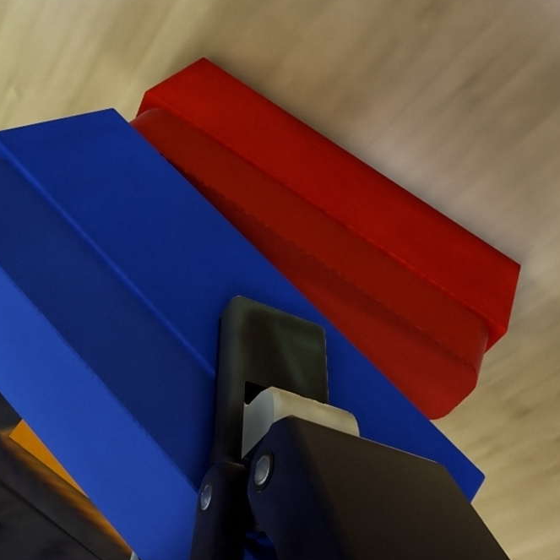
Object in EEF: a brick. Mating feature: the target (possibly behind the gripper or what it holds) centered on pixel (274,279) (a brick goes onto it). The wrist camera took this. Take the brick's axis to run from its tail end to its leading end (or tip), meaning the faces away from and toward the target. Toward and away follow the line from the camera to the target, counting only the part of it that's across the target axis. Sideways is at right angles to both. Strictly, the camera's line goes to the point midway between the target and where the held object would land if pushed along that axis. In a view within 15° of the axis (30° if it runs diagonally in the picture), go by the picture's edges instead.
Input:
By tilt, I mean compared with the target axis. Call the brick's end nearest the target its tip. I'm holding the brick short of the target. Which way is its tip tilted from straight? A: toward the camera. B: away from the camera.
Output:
B

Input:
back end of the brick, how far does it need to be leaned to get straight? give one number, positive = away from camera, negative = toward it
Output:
+2.2°

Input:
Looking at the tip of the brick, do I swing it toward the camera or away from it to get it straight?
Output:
Toward

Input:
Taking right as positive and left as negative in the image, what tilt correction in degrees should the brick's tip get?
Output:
-13.9°

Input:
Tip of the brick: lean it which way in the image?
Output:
Left

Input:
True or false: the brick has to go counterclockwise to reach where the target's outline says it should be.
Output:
True.

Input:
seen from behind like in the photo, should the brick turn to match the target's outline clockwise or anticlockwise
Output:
anticlockwise

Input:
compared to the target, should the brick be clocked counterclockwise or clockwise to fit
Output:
counterclockwise

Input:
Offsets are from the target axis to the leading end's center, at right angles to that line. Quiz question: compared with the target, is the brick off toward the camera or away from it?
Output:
Toward it

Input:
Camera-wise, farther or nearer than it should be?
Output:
Nearer

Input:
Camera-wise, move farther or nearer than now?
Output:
Farther

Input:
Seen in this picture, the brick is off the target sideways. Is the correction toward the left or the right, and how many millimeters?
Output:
Toward the left, 1.4 mm

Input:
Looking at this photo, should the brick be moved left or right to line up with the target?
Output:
It should be moved left.
